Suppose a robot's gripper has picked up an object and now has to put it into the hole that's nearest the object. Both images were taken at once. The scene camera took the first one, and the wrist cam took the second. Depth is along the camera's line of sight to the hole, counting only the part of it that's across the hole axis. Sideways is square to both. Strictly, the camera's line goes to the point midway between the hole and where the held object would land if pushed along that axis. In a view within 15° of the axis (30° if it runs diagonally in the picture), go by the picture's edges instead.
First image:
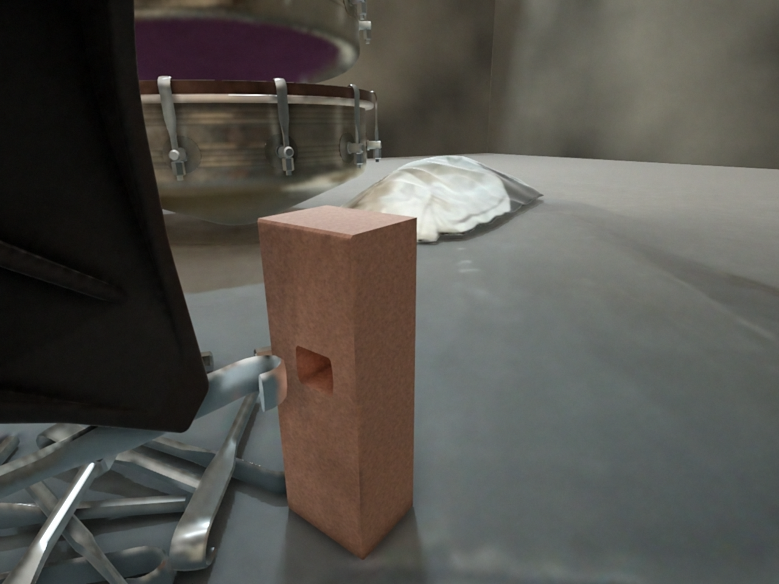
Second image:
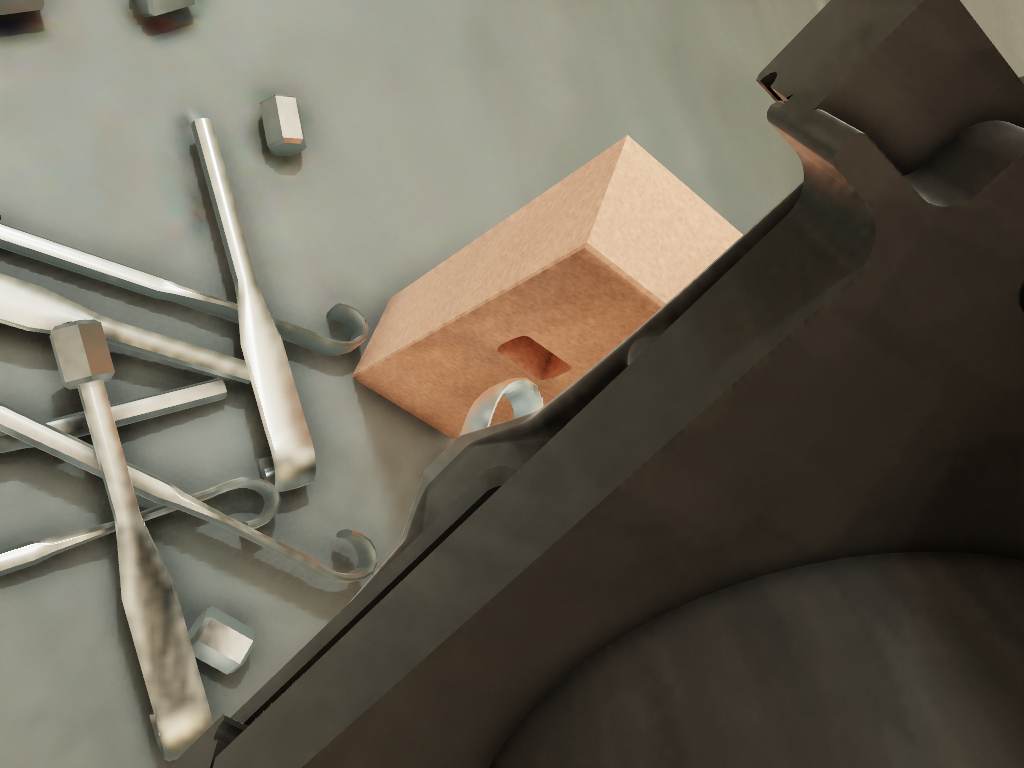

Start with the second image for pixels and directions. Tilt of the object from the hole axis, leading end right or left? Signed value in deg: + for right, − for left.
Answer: 2.6

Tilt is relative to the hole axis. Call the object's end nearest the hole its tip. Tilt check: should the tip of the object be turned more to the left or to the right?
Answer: left

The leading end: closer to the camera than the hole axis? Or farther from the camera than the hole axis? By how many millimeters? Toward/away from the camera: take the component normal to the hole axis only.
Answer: Closer, 3 mm

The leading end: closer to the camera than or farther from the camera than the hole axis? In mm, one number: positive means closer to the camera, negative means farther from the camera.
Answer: 3

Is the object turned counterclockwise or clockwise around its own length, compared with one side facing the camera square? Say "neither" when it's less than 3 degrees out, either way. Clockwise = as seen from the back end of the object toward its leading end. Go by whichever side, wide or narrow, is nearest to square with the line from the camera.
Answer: Clockwise
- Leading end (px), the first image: (282, 373)
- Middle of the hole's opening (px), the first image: (314, 370)
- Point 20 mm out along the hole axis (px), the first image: (256, 403)
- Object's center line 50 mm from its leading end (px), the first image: (66, 468)
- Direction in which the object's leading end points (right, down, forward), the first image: [0.66, -0.23, 0.72]
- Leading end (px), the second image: (520, 385)
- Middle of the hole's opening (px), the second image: (533, 358)
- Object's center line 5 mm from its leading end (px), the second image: (511, 404)
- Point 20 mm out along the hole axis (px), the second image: (504, 435)
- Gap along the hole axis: 9 mm
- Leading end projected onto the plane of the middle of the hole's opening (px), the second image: (533, 350)
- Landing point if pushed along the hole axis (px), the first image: (308, 359)

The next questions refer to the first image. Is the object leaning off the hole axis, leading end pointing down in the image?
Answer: Yes

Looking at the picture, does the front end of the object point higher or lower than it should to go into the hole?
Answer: lower
